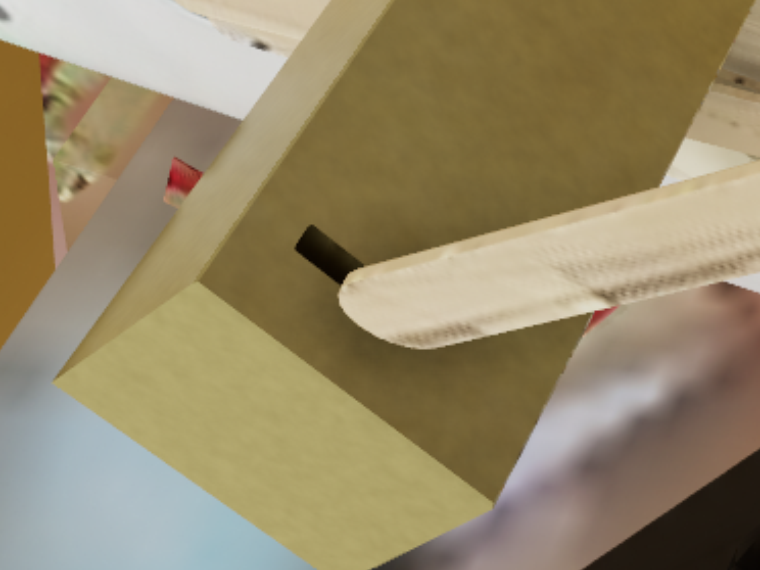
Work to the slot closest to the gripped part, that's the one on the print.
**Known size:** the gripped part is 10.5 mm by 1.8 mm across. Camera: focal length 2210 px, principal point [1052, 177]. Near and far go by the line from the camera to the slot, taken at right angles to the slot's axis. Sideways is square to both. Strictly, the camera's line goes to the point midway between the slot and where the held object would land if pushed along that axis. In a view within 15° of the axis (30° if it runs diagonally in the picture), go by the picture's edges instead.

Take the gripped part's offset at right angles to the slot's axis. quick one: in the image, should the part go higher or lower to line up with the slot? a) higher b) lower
a
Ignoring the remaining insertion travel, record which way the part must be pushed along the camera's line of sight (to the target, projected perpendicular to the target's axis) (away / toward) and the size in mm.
Away, 10.4 mm
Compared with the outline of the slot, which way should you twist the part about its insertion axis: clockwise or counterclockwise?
Twist it clockwise.
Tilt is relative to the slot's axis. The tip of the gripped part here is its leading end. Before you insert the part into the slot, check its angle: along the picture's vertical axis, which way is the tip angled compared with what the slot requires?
Up
